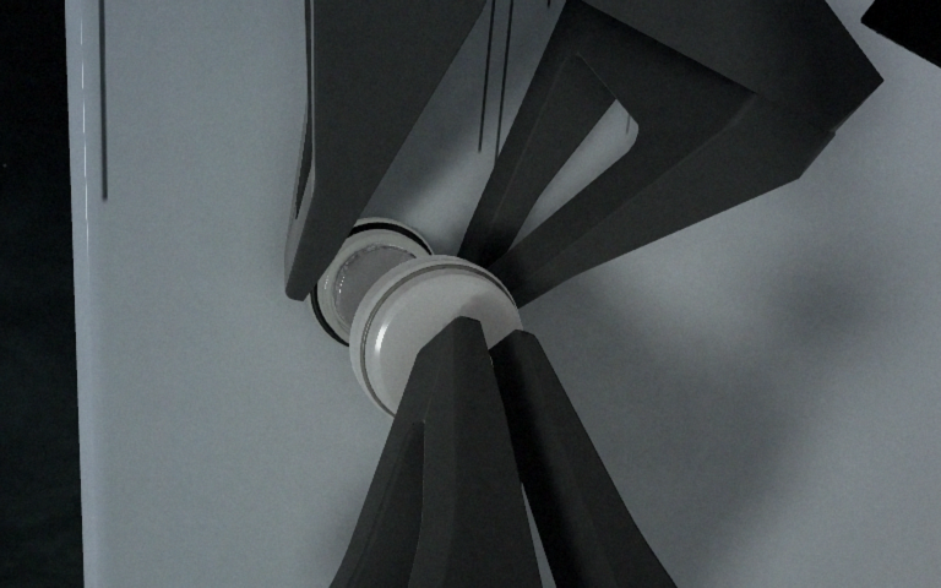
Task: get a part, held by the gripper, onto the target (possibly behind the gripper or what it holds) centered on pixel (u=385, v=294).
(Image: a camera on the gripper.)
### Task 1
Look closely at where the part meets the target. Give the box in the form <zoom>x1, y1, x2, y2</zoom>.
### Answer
<zoom>250, 190, 530, 470</zoom>
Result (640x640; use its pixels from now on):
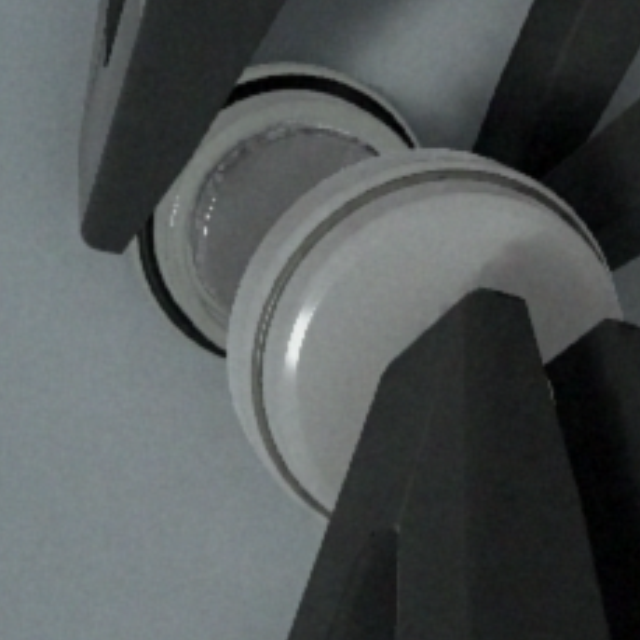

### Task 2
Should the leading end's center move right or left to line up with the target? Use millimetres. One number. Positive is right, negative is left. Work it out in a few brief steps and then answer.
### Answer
Leading end at (417, 337), target at (309, 237)
Gap along the axis ≈ 25.9 mm
Pushed straight on, it lands at (320, 254)
Its miss has a component of 11.0 px right
Scale that way ≈ 10.74 px/mm
Offset = 11.0 / 10.74 = 1.0 mm
So: -1.0

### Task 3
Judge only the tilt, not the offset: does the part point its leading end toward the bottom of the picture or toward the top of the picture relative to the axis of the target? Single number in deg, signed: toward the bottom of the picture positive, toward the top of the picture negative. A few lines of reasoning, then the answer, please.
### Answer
Leading end at (417, 337)
10 mm back along its center line: (461, 376)
If it were straight, that would be at (464, 379)
The difference has a component of 2.5 px toward the top of the picture
At about 13.33 px/mm, that's 2.5 / 13.33 = 0.2 mm
Its back end leans asin(0.2 / 10) = 1° that way, so its leading end points toward the bottom of the picture
So: 1

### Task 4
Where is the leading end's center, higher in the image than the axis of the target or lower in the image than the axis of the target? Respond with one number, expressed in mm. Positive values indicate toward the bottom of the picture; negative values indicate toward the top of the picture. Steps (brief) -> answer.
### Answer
Leading end at (417, 337), target at (309, 237)
Gap along the axis ≈ 25.9 mm
Pushed straight on, it lands at (320, 254)
Its miss has a component of 17.9 px toward the bottom of the picture
Scale that way ≈ 10.68 px/mm
Offset = 17.9 / 10.68 = 1.7 mm
So: 1.7
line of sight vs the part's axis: 25 deg
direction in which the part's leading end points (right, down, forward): [-0.36, -0.22, 0.91]
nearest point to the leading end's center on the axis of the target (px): (404, 318)
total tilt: 2 deg
